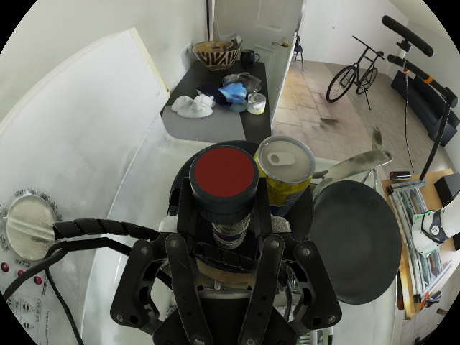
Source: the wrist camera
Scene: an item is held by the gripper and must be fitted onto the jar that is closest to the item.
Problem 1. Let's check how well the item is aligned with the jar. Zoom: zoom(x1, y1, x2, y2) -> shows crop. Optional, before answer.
zoom(160, 150, 280, 270)
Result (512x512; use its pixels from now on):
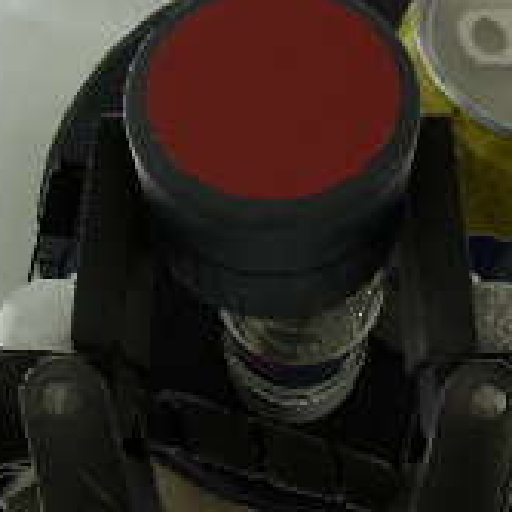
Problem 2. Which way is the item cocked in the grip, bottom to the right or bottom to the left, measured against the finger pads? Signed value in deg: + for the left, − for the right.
0
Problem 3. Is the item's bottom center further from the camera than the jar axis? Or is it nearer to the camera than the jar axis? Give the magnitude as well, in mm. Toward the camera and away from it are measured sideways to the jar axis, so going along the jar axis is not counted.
nearer, 4.9 mm
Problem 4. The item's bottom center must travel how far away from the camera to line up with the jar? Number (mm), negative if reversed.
4.9
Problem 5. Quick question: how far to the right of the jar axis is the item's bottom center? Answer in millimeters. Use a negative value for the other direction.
-5.3
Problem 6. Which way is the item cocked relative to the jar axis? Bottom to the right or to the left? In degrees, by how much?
0°
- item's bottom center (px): [275, 197]
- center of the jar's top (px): [300, 260]
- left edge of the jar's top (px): [226, 258]
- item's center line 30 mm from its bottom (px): [272, 100]
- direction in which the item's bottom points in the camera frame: [-0.01, 0.56, 0.83]
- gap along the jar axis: 42.0 mm
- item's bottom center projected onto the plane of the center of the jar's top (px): [276, 280]
